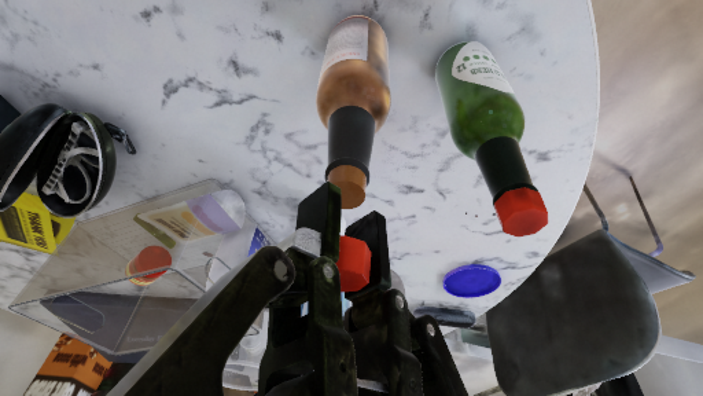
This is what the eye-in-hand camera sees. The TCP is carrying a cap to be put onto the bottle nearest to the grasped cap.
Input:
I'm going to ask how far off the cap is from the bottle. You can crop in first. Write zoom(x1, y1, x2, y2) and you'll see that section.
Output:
zoom(260, 110, 420, 270)
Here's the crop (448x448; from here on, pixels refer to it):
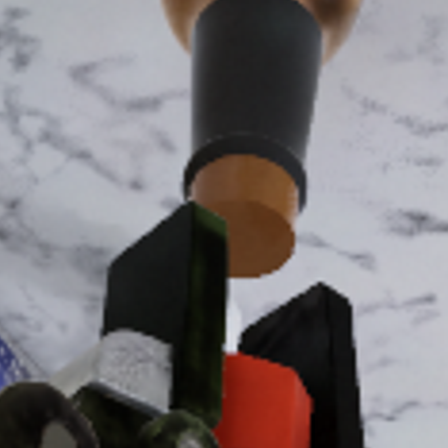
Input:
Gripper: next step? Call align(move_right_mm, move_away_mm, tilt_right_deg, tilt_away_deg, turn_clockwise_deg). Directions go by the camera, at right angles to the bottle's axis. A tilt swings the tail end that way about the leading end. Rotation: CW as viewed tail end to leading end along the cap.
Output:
align(-0.3, 4.3, -1, -8, 0)
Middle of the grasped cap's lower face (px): (229, 393)
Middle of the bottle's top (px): (240, 240)
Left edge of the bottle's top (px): (184, 236)
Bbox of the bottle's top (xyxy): [184, 199, 295, 279]
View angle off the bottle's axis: 45°
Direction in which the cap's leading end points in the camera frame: [0.04, -0.80, 0.60]
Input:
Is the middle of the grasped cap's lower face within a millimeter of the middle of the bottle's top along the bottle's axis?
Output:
No
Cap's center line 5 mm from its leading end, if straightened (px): (227, 421)
